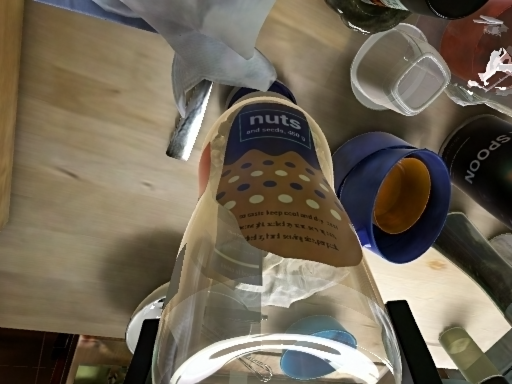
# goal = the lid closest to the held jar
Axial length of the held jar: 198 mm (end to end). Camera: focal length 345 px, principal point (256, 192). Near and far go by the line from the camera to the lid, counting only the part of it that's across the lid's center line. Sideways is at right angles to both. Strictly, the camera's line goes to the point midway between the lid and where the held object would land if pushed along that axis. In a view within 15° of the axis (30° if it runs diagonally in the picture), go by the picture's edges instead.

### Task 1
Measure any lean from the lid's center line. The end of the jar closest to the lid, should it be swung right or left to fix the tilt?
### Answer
It should be swung left.
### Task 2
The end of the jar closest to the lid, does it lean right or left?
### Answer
It leans right.
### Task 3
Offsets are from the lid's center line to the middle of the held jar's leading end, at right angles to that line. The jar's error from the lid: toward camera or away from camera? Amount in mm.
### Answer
Toward camera, 10.9 mm.
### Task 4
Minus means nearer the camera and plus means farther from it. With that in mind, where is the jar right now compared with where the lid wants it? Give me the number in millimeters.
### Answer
-10.9 mm
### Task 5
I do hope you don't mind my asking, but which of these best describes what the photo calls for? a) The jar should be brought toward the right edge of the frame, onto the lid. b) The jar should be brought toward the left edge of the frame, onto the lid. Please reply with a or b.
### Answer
a
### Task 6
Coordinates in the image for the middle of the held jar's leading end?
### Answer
(263, 129)
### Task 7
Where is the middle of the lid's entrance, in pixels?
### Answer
(262, 116)
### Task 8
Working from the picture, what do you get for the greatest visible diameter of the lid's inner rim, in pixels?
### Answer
69 px
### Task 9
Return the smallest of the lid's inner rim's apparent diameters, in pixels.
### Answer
63 px
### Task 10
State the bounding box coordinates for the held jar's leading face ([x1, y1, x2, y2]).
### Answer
[224, 90, 302, 163]
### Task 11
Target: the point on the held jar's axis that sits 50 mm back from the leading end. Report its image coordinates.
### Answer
(264, 160)
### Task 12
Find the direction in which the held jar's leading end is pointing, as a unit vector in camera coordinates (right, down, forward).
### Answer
[0.00, -0.56, 0.83]
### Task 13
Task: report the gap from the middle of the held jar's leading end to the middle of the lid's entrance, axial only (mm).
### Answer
48.1 mm
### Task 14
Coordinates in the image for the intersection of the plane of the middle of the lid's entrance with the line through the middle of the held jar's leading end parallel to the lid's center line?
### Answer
(252, 109)
